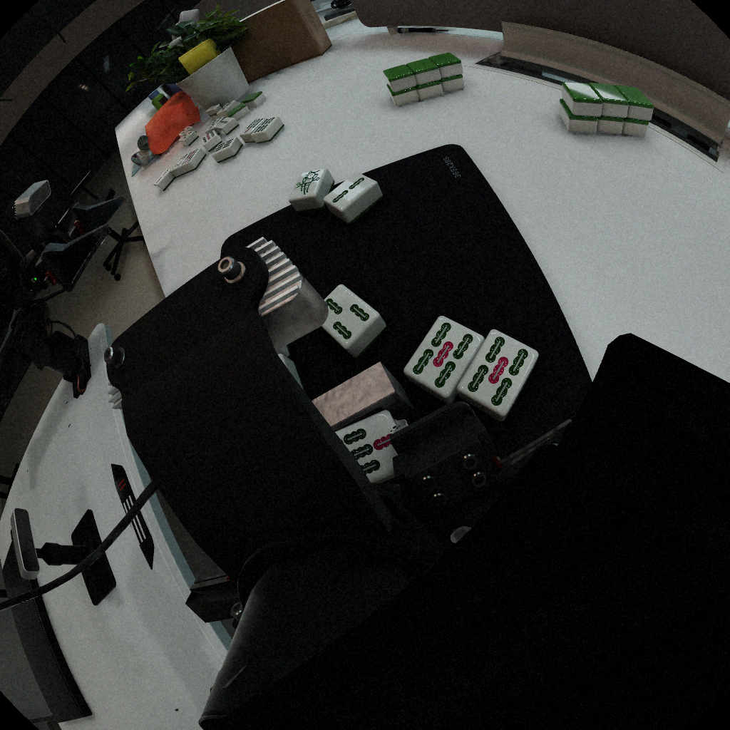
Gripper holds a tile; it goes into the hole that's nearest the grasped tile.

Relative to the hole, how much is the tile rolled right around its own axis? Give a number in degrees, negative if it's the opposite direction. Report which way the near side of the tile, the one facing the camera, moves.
13
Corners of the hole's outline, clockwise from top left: (309, 443), (380, 406), (392, 414), (328, 448)
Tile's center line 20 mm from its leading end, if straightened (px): (366, 461)
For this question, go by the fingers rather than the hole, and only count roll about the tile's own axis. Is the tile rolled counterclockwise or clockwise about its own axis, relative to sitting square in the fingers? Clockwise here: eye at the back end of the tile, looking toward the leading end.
Clockwise
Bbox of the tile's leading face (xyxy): [312, 407, 389, 448]
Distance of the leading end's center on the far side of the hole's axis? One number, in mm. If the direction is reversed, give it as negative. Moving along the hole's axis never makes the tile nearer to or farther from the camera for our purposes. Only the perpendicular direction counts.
-5
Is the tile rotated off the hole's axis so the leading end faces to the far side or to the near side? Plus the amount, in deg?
Near side, 1°
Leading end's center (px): (352, 429)
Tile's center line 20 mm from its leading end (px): (366, 461)
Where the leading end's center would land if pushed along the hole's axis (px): (351, 426)
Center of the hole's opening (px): (351, 429)
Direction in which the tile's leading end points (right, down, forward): [-0.38, -0.81, 0.44]
